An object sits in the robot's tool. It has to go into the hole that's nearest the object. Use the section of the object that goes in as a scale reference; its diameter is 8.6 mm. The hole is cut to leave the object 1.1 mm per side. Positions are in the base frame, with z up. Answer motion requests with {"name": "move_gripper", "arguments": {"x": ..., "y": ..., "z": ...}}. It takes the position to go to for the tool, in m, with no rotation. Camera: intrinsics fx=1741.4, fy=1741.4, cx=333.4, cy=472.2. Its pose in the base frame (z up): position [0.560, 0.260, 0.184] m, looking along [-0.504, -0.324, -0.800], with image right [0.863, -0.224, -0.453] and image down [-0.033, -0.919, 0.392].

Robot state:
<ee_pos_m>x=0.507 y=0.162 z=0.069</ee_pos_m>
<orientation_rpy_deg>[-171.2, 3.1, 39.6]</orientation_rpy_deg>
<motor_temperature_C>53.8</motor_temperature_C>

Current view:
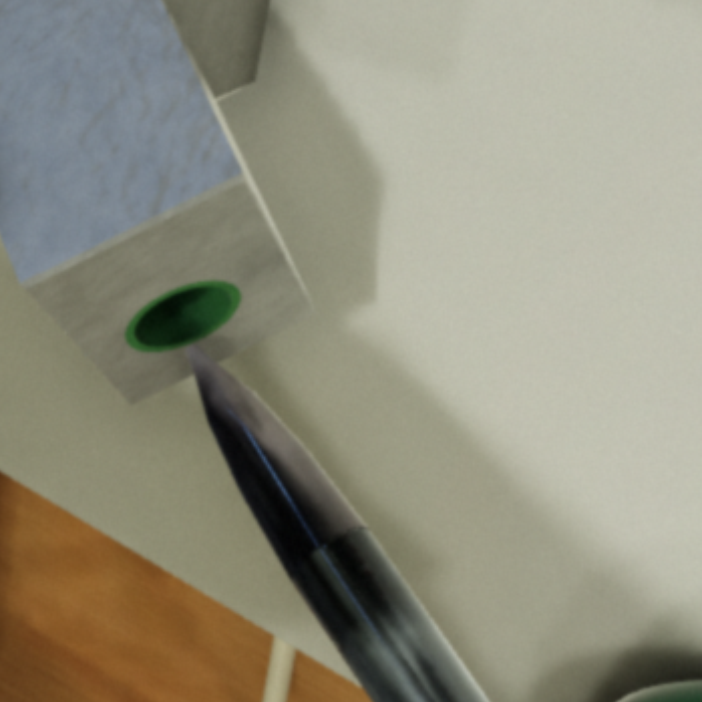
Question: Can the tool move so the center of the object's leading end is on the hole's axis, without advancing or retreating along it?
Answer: {"name": "move_gripper", "arguments": {"x": 0.506, "y": 0.160, "z": 0.066}}
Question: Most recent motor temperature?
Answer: 53.8 C
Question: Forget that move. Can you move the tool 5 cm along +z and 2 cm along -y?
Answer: {"name": "move_gripper", "arguments": {"x": 0.507, "y": 0.142, "z": 0.119}}
